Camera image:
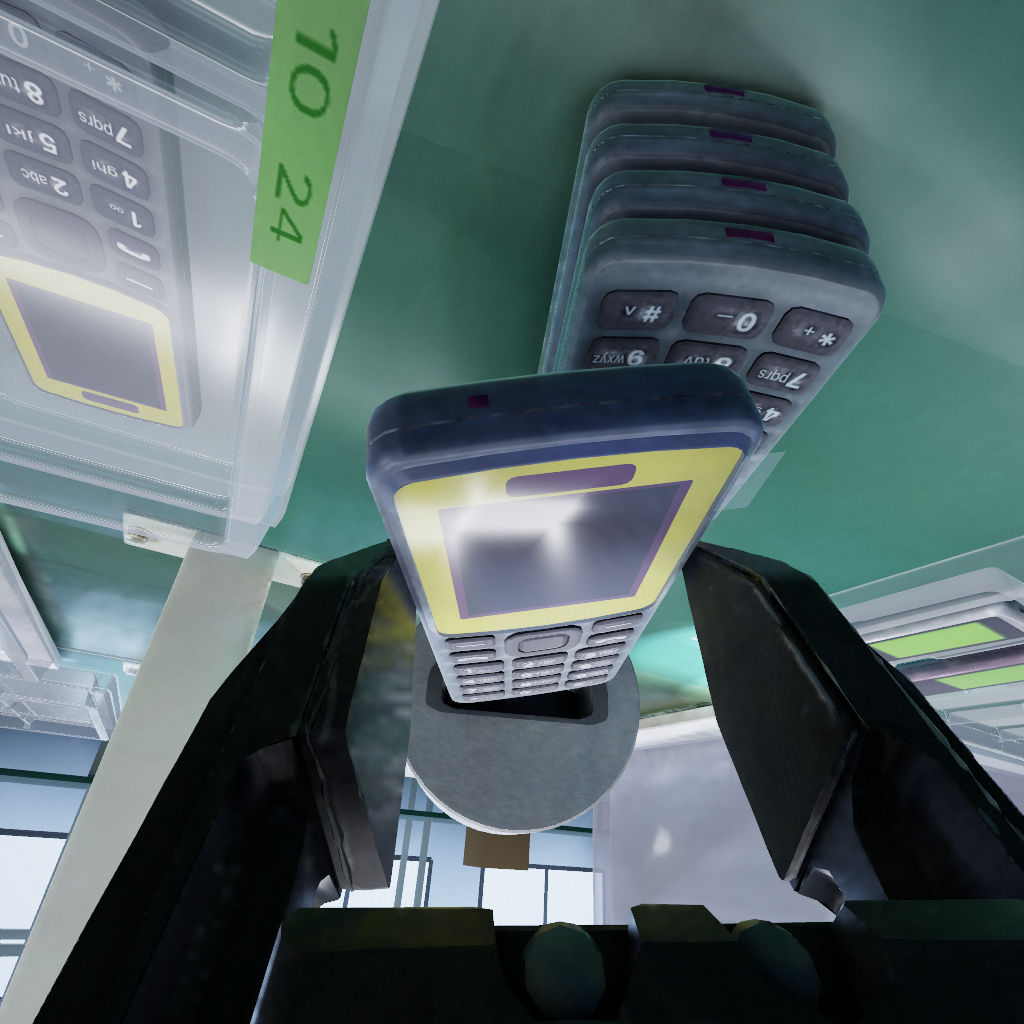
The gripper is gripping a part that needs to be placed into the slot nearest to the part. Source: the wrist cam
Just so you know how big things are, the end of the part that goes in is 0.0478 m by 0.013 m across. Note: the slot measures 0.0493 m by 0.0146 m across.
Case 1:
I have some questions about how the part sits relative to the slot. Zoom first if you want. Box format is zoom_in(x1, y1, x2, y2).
zoom_in(280, 350, 830, 900)
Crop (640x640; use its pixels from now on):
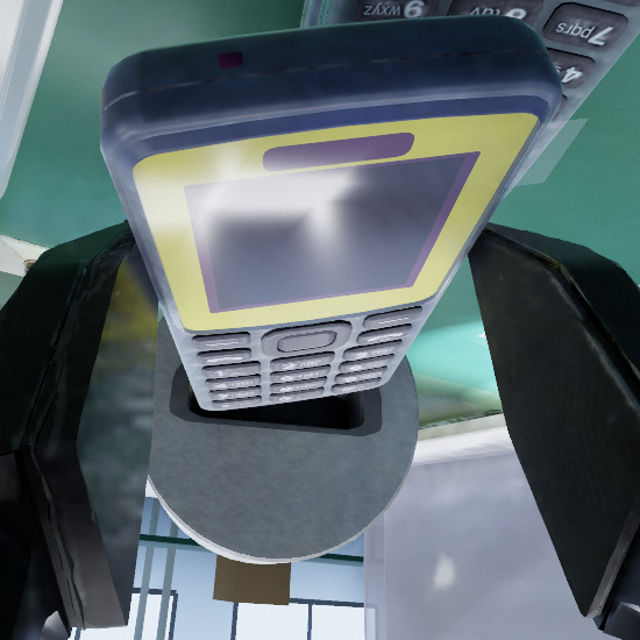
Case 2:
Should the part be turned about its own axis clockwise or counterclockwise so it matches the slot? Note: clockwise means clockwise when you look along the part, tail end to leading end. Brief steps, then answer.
Across its leading end, its midline runs from (221, 391) to (359, 372)
Matched to the slot, that would run from (221, 377) to (361, 386)
So it's rolled about 12° counterclockwise
Answer: clockwise
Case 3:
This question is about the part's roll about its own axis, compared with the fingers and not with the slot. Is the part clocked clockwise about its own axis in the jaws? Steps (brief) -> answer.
Across its leading end, its midline runs from (221, 391) to (359, 372)
Square in the fingers, that would run from (221, 382) to (361, 381)
So it's rolled about 8° counterclockwise
Answer: no
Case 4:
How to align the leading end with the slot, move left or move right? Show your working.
Leading end at (291, 381), slot at (277, 396)
Gap along the axis ≈ 17.1 mm
Pushed straight in, it lands at (284, 397)
Its miss has a component of 6.8 px right
Scale that way ≈ 3.54 px/mm
Offset = 6.8 / 3.54 = 1.9 mm
Answer: left
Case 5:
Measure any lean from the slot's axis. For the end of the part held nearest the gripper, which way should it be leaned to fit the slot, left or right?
right
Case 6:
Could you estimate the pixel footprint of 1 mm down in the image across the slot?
3.6
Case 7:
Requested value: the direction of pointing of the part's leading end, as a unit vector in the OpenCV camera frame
[-0.01, 0.51, 0.86]
